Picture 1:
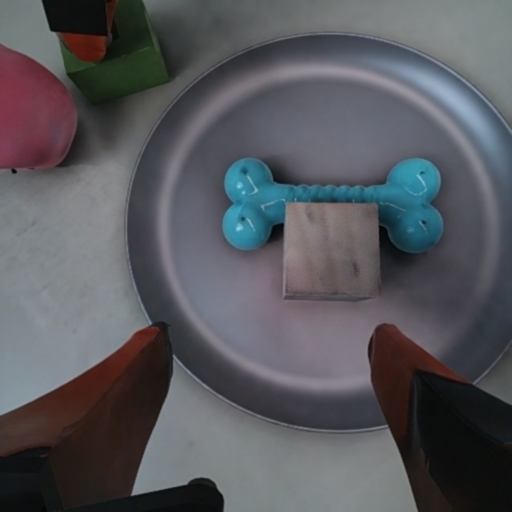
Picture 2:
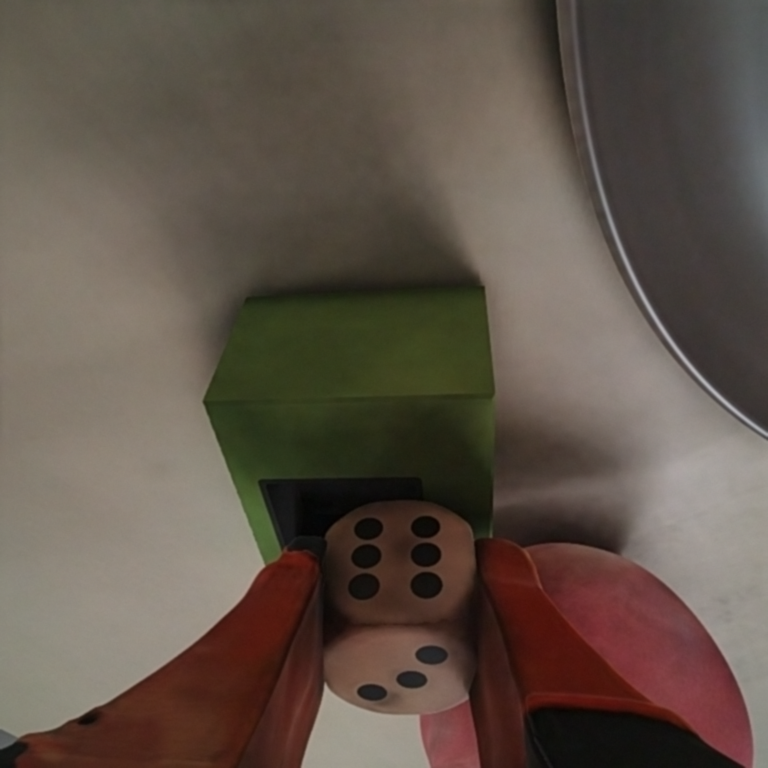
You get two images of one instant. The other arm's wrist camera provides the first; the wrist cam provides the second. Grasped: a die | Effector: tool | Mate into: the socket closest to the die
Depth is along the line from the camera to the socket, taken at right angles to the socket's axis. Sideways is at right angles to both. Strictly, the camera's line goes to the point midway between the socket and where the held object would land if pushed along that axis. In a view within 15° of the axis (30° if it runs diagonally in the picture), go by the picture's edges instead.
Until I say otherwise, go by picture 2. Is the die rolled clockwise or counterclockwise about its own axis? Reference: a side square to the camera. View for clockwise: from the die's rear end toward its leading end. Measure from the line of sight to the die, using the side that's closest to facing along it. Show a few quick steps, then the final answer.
Across its leading end, its midline runs from [337, 549] to [470, 545]
Square to the camera, that would run from [336, 545] to [470, 549]
So it's rolled about 5° counterclockwise
So: Counterclockwise
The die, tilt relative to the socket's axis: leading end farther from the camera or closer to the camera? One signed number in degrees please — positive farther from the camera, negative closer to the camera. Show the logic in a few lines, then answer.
If it were straight, the die would be seen about 55° from end-on
It's seen about 50° from end-on
Its rear end leans 55 - 50 = 5° closer to the camera, so its leading end points farther from the camera
So: 5
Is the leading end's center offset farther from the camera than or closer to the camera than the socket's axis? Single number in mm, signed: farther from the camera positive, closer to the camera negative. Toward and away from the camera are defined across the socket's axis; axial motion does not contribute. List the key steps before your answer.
Picture 2: leading end at [403, 547], socket at [349, 530]
Picture 1: leading end at [89, 36], socket at [90, 26]
Let g be the gap along the axis, d the offset away from picture 2's camera, and s the offset to the right in picture 2
s ≈ 11.5 mm
In picture 2 it looks 1.9 mm out along the axis: 0.81 g + 0.58 d - 0.03 s = 1.9
In picture 1 it looks -4.1 mm across the axis (right is positive): -0.91 d - 0.41 s = -4.1
Solving: g = 3.3 mm, d = -0.7 mm
So: -0.7
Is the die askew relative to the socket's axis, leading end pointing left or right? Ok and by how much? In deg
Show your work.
Leading end at [403, 547]
20 mm back along its center line: [401, 635]
If it were straight, that would be at [398, 640]
The difference has a component of 2.1 px right
At about 5.53 px/mm, that's 2.1 / 5.53 = 0.4 mm
Its rear end leans asin(0.4 / 20) = 1° that way, so its leading end points left
So: Left, 1°
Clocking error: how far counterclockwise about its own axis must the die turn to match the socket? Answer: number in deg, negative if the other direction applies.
0
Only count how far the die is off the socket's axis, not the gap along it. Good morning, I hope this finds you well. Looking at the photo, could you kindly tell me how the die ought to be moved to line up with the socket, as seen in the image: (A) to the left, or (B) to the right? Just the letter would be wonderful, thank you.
A
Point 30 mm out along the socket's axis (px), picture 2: [330, 672]
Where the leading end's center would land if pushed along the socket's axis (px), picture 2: [404, 533]
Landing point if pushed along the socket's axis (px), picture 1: [92, 40]
